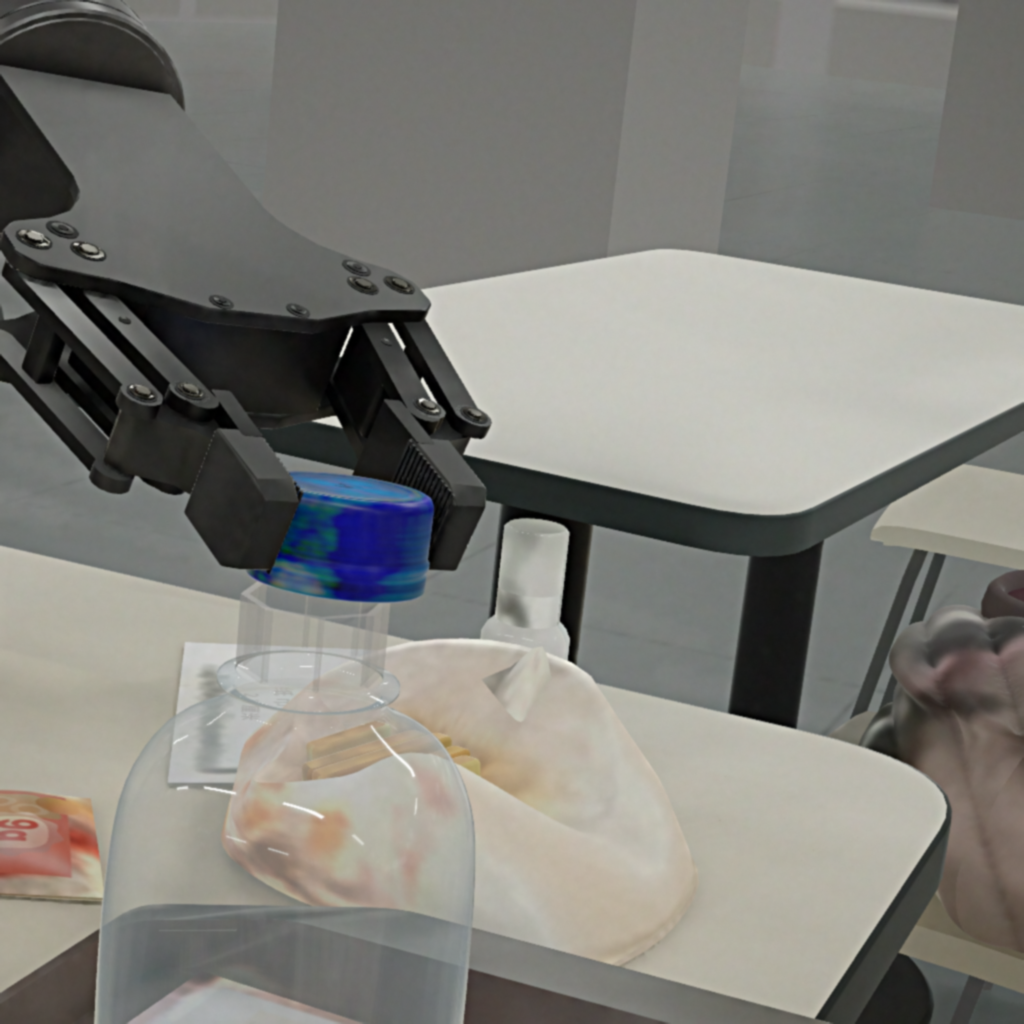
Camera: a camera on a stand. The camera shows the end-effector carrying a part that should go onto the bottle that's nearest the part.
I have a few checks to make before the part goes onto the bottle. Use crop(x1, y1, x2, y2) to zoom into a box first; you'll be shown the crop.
crop(160, 380, 490, 710)
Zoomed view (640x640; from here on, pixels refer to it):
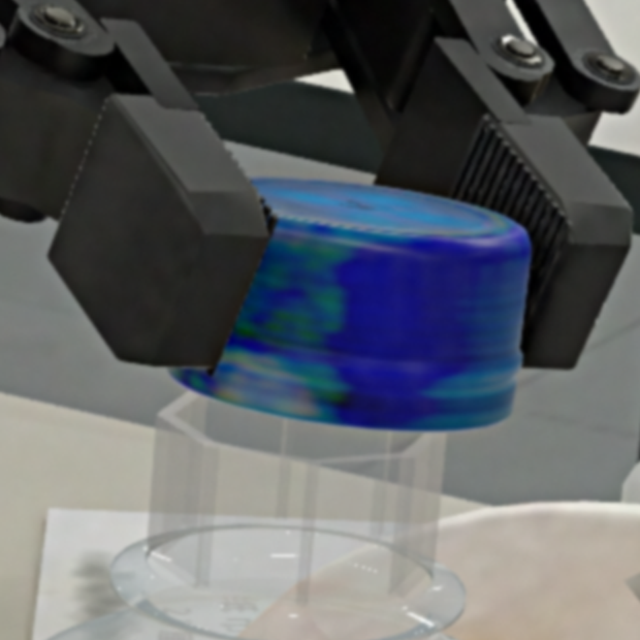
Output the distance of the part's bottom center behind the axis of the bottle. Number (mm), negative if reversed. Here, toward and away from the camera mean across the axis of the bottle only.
-2
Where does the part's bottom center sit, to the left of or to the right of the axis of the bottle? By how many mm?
right, 3 mm
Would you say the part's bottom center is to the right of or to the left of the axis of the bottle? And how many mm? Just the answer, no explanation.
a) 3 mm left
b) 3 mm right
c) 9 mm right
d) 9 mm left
b
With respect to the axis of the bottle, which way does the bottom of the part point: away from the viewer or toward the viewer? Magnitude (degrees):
toward, 5°
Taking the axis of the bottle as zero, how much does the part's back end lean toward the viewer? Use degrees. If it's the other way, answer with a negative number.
-5
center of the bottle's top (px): [302, 421]
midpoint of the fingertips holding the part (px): [402, 306]
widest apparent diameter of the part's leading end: 350 px
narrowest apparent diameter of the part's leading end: 66 px
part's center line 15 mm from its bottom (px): [360, 229]
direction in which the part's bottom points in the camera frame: [-0.14, 0.98, 0.15]
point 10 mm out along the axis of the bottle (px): [311, 315]
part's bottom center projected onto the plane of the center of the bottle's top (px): [335, 431]
